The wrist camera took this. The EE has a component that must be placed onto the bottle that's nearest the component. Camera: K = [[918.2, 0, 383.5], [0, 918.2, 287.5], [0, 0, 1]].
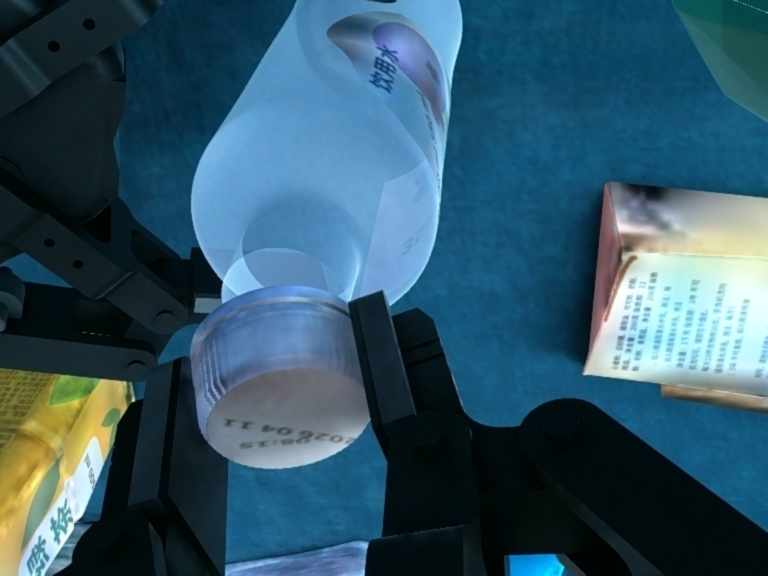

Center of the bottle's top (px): (284, 302)
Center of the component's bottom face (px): (278, 346)
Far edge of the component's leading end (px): (255, 399)
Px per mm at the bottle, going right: 5.1
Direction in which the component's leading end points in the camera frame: [-0.20, -0.71, 0.68]
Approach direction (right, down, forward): [0.11, -0.53, 0.84]
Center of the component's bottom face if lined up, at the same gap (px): (274, 328)
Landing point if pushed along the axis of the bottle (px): (287, 320)
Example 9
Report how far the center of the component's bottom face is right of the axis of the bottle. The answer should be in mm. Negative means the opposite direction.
1.8
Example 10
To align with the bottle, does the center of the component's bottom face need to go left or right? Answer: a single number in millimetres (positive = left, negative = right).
1.8
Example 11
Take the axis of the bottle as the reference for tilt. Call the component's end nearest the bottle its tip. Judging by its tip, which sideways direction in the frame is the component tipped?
Left
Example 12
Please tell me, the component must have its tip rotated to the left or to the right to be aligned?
To the right.
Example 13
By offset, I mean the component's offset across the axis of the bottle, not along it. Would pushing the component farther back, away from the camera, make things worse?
Yes
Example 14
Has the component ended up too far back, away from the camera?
Yes
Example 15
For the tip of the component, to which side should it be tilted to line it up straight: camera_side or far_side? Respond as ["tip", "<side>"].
["tip", "far_side"]
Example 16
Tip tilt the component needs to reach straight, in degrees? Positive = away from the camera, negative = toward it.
+7°
